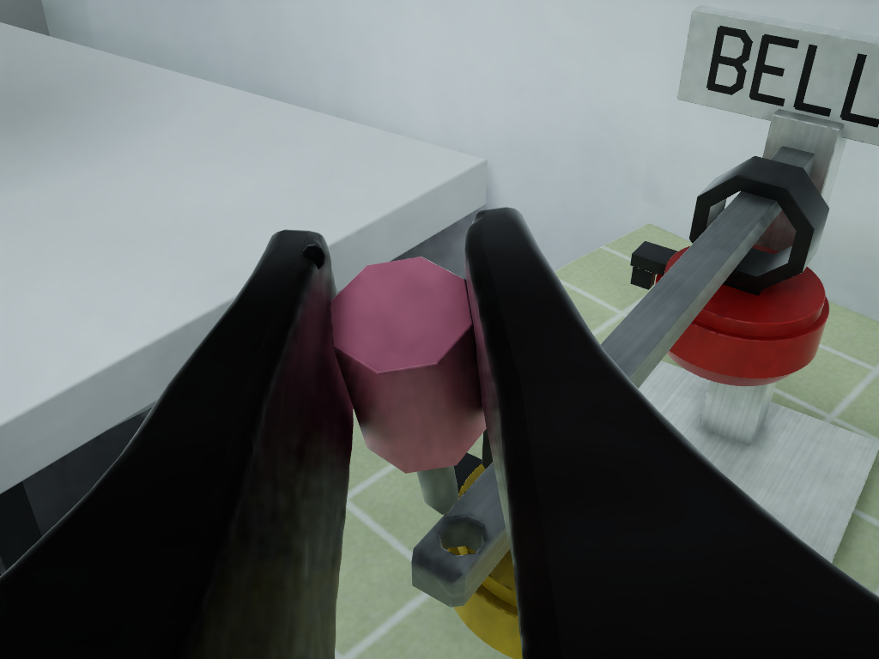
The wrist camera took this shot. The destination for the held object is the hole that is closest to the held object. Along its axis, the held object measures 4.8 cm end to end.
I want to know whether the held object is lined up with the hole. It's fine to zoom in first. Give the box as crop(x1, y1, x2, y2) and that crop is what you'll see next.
crop(240, 200, 590, 550)
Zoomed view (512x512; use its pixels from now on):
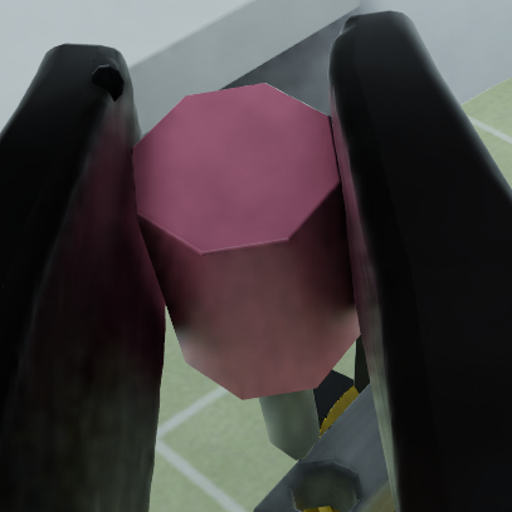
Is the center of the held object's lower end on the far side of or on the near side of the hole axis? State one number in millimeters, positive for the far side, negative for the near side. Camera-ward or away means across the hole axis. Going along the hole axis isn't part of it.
3
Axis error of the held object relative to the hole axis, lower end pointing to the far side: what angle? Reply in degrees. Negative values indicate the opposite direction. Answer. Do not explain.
18
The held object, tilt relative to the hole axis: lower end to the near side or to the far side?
far side
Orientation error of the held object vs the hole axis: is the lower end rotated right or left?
right
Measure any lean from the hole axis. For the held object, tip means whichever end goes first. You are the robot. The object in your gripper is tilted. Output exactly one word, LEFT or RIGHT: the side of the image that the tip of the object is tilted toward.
RIGHT
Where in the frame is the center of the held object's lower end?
(299, 451)
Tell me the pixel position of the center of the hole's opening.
(324, 489)
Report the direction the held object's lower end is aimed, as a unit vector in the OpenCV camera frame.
[0.10, 0.60, 0.80]
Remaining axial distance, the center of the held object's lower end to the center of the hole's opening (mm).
2 mm
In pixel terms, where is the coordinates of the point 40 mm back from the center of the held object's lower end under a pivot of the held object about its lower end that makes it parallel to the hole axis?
(305, 118)
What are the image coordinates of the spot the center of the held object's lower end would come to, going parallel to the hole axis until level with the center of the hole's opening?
(298, 466)
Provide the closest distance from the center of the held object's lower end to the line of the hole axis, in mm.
4 mm
